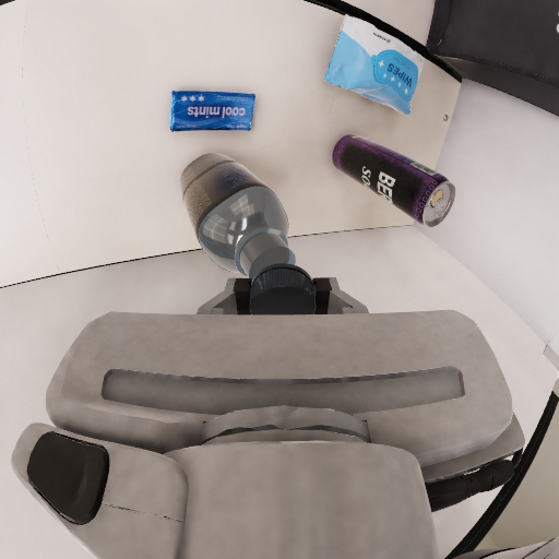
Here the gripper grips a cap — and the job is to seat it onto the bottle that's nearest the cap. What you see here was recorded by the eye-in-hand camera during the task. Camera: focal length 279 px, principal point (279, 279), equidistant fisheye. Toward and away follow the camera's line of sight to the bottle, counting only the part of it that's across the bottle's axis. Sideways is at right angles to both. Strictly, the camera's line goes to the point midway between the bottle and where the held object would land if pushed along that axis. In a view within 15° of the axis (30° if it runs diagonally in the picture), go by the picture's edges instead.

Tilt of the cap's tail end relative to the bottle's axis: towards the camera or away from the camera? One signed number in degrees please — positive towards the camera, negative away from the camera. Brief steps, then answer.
Leading end at (282, 288)
10 mm back along its center line: (282, 299)
If it were straight, that would be at (290, 299)
The difference has a component of 2.6 px towards the camera
At about 0.99 px/mm, that's 2.6 / 0.99 = 2.6 mm
Its tail end leans asin(2.6 / 10) = 15° that way, so its leading end points away from the camera
So: 15

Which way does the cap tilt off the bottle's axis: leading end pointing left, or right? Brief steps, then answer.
Leading end at (282, 288)
10 mm back along its center line: (282, 299)
If it were straight, that would be at (290, 299)
The difference has a component of 6.3 px left
At about 1.68 px/mm, that's 6.3 / 1.68 = 3.8 mm
Its tail end leans asin(3.8 / 10) = 22° that way, so its leading end points right
So: Right

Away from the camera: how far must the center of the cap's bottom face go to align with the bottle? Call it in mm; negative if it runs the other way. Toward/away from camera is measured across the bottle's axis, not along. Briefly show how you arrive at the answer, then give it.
Leading end at (282, 288), bottle at (272, 268)
Gap along the axis ≈ 12.1 mm
Pushed straight on, it lands at (273, 276)
Its miss has a component of 7.4 px away from the camera
Scale that way ≈ 1.05 px/mm
Offset = 7.4 / 1.05 = 7.0 mm
So: -7.0

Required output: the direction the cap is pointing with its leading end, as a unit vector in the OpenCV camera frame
[0.00, -0.63, 0.77]

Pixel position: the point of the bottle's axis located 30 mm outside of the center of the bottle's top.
(296, 300)

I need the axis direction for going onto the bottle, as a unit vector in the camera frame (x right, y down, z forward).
[-0.45, -0.62, 0.65]

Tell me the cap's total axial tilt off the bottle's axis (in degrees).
27
